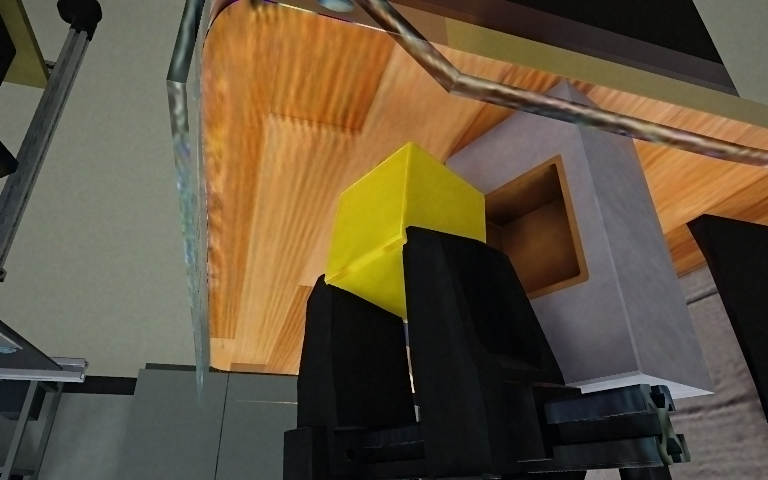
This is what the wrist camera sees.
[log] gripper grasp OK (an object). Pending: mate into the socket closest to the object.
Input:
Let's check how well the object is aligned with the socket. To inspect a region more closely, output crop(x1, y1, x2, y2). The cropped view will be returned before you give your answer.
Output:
crop(300, 100, 640, 440)
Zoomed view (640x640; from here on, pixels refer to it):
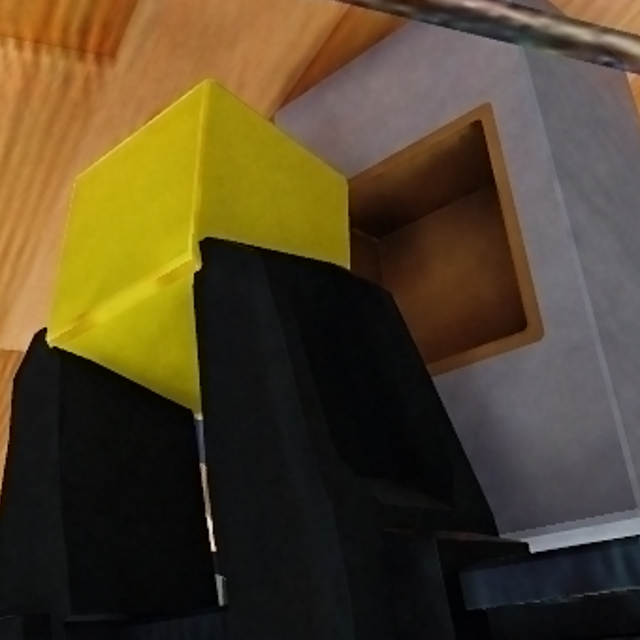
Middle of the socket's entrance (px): x=405, y=261
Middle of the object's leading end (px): x=273, y=300
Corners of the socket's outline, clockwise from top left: x=312, y=210, x=481, y=116, x=528, y=328, x=333, y=398
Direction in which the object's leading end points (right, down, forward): [0.76, 0.43, 0.49]
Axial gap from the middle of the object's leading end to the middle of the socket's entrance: 15.3 mm
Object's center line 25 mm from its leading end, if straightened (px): x=136, y=251
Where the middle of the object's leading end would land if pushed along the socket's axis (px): x=343, y=326

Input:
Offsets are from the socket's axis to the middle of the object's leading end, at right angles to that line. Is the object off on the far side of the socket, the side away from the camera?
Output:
Yes

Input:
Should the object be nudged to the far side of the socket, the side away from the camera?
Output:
No

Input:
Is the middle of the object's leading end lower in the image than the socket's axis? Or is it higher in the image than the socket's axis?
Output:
Lower

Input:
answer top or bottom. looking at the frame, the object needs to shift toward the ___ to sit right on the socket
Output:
top

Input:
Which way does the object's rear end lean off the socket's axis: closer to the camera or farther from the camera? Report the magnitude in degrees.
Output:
Farther, 5 degrees

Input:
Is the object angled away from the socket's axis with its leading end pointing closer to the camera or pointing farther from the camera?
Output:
Closer

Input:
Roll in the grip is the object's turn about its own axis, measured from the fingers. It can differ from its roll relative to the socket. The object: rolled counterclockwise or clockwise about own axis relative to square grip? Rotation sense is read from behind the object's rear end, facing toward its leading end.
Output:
Counterclockwise

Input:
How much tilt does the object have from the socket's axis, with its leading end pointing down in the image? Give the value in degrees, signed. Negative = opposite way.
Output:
8

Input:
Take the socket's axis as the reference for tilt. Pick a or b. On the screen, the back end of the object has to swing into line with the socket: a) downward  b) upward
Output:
a

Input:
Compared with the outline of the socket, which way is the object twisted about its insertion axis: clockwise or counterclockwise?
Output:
It's twisted counterclockwise.

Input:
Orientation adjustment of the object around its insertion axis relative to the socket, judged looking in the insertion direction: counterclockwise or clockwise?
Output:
clockwise
